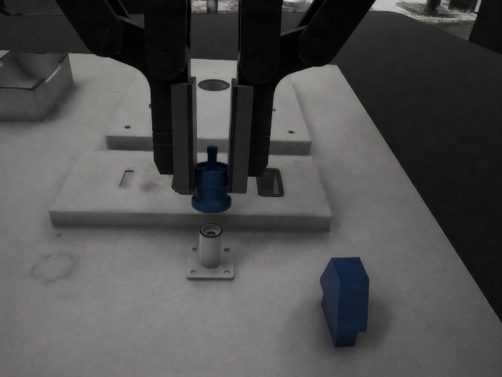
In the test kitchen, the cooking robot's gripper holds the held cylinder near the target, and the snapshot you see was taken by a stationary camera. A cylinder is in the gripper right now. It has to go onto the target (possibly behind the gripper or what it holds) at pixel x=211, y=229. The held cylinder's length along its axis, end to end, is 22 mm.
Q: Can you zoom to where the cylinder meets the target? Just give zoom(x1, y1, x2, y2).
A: zoom(160, 120, 300, 260)
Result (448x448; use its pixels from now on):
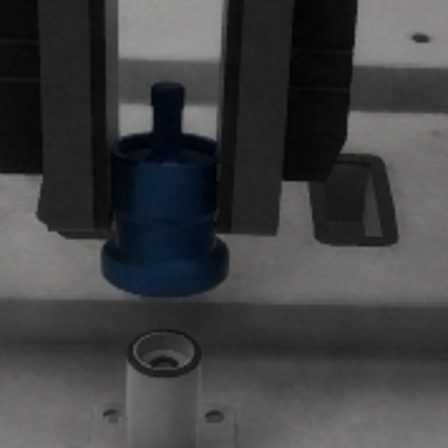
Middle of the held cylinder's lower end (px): (165, 274)
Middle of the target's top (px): (164, 350)
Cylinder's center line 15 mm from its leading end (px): (167, 148)
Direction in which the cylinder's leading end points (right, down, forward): [-0.05, 0.94, 0.34]
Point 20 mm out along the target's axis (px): (166, 202)
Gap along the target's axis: 0.0063 m
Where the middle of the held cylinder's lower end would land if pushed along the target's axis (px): (164, 318)

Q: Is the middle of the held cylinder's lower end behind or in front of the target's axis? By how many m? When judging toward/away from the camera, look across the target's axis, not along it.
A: 0.0057 m behind

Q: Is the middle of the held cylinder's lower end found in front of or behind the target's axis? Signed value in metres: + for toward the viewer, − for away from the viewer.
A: -0.0057

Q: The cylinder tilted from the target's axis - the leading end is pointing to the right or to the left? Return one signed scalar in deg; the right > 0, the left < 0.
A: 0

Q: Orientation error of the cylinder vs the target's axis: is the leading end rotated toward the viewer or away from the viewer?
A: Toward
